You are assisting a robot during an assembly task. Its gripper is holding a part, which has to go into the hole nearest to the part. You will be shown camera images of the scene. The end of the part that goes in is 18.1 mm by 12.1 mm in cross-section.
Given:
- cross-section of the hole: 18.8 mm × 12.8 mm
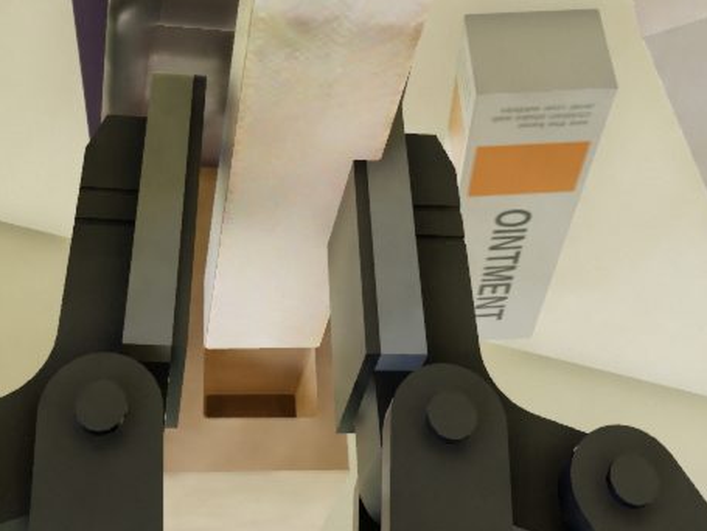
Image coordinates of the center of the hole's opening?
(260, 379)
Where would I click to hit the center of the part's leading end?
(261, 313)
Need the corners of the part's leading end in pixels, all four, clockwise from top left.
(204, 277), (315, 277), (320, 349), (203, 350)
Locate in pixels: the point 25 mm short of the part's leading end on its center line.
(278, 238)
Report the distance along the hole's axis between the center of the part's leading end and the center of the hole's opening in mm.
16.5 mm
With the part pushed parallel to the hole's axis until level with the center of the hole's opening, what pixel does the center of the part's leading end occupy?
(250, 353)
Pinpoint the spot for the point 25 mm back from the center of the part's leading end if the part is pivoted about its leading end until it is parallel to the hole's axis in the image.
(280, 239)
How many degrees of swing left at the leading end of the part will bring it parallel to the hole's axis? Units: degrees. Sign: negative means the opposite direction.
0.8
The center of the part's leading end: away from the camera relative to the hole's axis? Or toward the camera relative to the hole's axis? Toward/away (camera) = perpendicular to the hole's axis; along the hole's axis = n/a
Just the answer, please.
Away
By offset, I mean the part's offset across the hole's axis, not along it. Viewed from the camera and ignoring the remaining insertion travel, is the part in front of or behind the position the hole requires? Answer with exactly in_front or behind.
behind
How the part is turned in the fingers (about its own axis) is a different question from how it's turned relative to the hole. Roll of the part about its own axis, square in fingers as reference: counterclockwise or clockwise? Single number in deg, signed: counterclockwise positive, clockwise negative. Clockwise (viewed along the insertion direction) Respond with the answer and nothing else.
2.7
